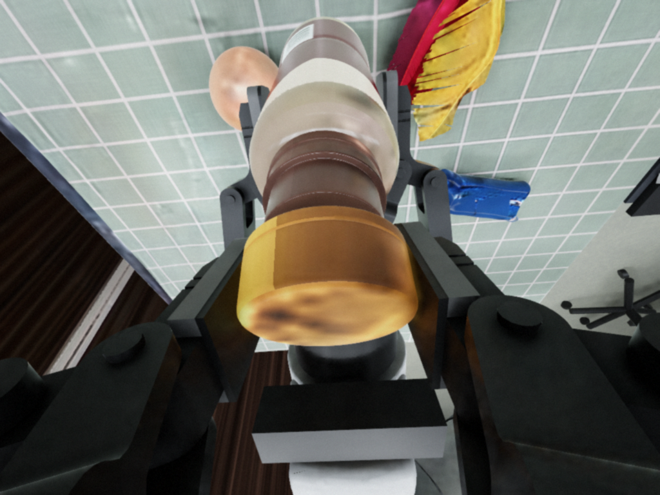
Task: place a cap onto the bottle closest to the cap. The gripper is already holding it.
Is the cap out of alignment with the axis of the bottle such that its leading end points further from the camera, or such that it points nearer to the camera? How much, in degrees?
nearer, 9 degrees
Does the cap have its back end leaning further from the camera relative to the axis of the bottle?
yes
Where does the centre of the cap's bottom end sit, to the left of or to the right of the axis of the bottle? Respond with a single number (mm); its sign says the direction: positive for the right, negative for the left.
0.2
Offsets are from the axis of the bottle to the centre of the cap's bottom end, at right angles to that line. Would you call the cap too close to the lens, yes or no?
Yes
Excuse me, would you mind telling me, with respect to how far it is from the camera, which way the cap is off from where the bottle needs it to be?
Too near the camera
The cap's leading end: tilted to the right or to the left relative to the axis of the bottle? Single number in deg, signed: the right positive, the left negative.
-1
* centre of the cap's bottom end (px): (325, 259)
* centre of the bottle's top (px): (324, 243)
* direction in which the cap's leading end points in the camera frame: [-0.05, -0.82, 0.56]
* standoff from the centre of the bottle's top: 7.8 mm
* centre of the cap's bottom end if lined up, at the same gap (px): (325, 265)
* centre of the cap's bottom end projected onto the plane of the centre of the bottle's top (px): (325, 237)
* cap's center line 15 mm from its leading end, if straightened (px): (326, 312)
